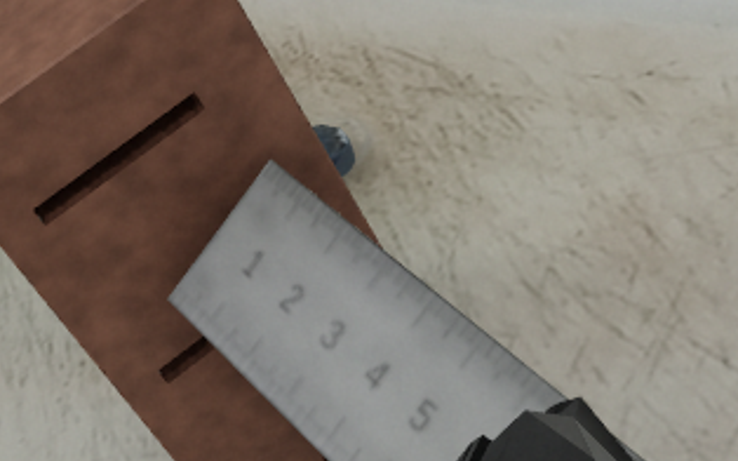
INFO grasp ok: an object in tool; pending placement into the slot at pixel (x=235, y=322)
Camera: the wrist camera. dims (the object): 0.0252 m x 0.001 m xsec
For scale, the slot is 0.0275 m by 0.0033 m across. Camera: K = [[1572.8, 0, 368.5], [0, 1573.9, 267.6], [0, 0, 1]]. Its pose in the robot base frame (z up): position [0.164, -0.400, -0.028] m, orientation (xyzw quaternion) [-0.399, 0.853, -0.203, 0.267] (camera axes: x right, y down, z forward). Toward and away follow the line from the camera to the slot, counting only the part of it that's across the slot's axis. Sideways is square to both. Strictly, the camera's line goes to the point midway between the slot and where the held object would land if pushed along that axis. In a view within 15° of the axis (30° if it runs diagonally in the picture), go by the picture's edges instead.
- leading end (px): x=220, y=230
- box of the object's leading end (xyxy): [167, 159, 273, 300]
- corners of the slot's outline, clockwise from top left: x=157, y=370, x=302, y=261, x=311, y=275, x=167, y=384
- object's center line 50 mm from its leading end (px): x=426, y=415
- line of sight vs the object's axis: 43 deg
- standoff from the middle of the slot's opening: 3 mm
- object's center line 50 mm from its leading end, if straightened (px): x=386, y=410
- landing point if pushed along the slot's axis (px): x=211, y=220
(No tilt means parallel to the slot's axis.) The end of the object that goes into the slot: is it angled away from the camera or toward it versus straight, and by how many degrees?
Toward the camera, 7°
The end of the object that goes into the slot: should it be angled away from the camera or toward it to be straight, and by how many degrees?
Away from the camera, 7°
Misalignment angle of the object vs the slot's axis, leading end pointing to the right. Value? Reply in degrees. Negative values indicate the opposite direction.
-4
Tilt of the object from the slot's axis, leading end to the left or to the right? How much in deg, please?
left, 4 deg
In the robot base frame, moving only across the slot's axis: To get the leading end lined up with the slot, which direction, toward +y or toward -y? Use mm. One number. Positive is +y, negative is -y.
6
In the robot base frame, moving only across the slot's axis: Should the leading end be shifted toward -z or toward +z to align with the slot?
-z
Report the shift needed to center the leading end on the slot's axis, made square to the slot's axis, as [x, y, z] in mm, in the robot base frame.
[-3.5, 5.7, -17.4]
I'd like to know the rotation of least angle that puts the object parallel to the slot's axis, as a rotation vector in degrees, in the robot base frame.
[-1, 6, -4]
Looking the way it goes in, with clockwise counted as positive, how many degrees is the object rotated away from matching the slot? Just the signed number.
-19
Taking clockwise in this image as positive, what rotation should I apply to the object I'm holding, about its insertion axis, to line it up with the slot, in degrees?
+19°
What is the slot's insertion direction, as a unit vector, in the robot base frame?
[0.98, 0.00, -0.20]
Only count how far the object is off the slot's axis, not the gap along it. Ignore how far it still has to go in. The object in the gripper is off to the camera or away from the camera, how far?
To the camera, 17 mm.
